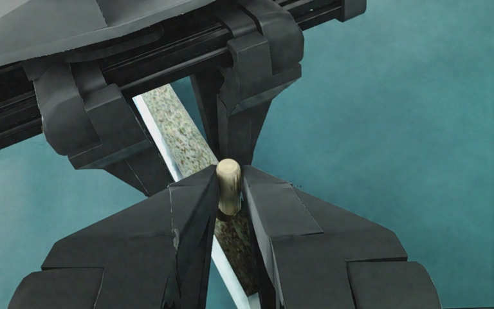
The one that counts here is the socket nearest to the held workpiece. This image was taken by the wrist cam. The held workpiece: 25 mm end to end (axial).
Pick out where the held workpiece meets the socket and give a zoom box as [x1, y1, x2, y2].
[200, 150, 300, 250]
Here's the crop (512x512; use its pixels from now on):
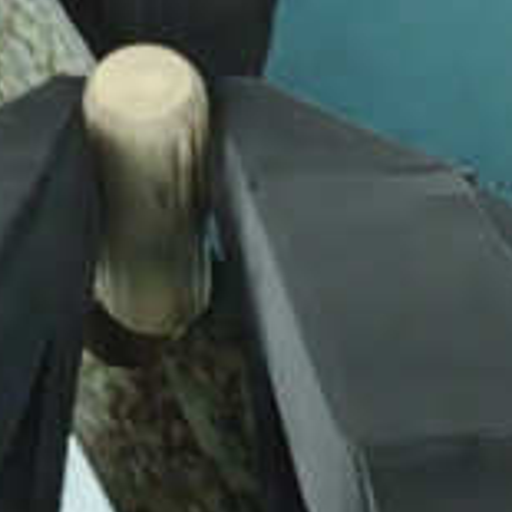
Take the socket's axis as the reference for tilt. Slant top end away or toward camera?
away
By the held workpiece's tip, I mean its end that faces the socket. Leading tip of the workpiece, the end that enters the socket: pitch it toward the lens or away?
Toward the lens
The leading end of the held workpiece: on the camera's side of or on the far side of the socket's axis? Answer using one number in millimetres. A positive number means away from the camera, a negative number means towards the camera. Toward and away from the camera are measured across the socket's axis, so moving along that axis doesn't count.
0.1
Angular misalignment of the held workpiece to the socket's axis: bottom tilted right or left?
left
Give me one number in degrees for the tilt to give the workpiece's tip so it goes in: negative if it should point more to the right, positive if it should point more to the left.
-7°
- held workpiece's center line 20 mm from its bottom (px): x=146, y=124
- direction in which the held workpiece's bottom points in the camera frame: [0.00, 0.66, 0.75]
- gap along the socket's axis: 1.4 mm
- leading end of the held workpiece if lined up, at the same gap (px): x=132, y=308
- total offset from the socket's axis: 1.7 mm
